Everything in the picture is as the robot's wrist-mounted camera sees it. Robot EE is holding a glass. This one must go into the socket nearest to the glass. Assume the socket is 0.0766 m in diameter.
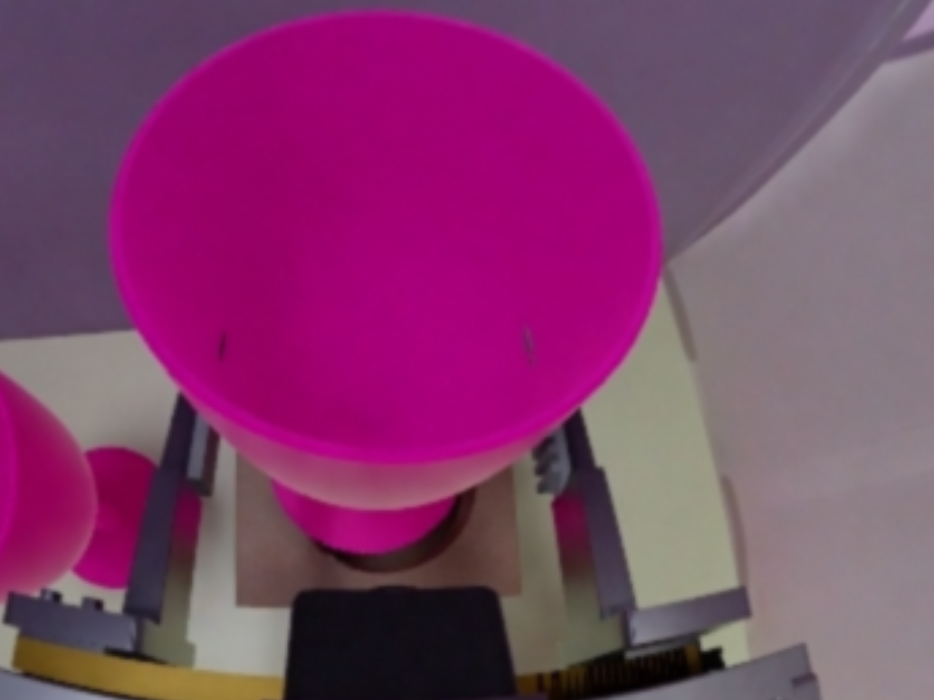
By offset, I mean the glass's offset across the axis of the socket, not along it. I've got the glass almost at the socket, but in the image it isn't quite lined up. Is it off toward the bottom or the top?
top

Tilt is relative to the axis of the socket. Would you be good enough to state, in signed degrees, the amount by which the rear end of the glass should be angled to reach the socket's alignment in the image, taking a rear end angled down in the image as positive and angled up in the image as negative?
+5°

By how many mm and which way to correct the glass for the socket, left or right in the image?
6.7 mm right

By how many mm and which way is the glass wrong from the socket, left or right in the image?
6.7 mm left

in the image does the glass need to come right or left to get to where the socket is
right
